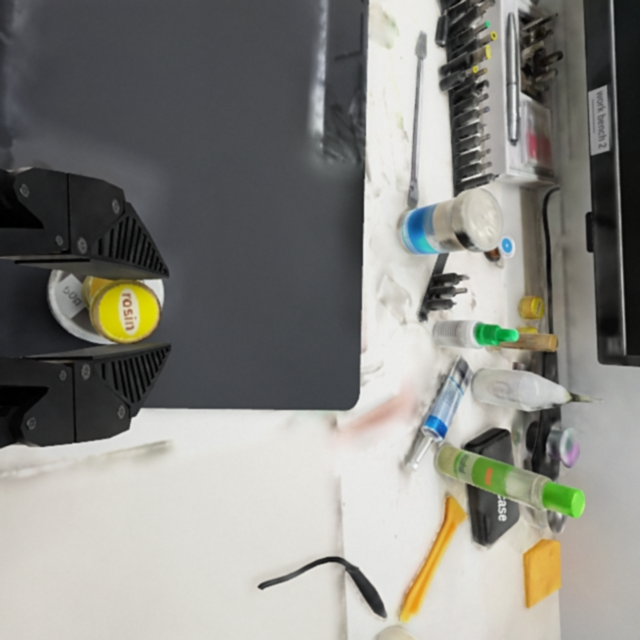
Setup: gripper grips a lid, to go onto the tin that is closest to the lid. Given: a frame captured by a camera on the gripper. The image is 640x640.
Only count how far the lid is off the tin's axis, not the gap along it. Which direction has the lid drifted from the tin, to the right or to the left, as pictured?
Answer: It has drifted to the left.

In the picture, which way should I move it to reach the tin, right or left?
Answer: right

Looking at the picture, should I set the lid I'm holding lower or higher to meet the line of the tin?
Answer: higher

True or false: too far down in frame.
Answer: True

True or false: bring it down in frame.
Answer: False
